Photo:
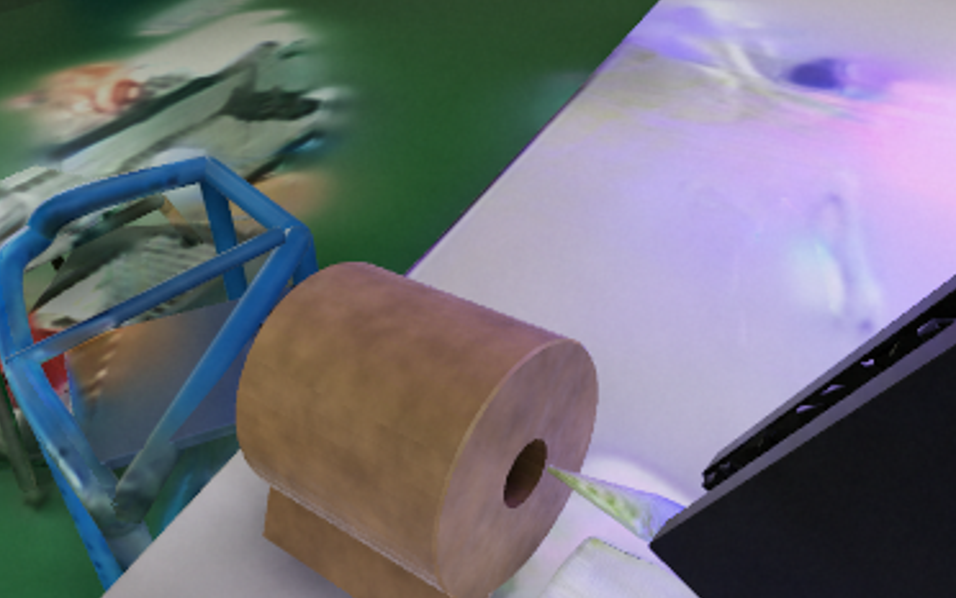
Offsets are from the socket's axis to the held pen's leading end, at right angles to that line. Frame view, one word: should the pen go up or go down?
down
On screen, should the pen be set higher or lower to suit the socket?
lower
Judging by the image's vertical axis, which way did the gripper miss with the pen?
Up
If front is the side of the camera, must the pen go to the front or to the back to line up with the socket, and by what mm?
To the front, 5.8 mm.
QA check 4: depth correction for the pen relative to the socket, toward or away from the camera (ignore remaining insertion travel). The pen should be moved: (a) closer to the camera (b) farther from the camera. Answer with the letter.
a
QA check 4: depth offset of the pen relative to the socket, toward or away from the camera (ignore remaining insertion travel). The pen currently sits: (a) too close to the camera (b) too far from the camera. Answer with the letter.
b
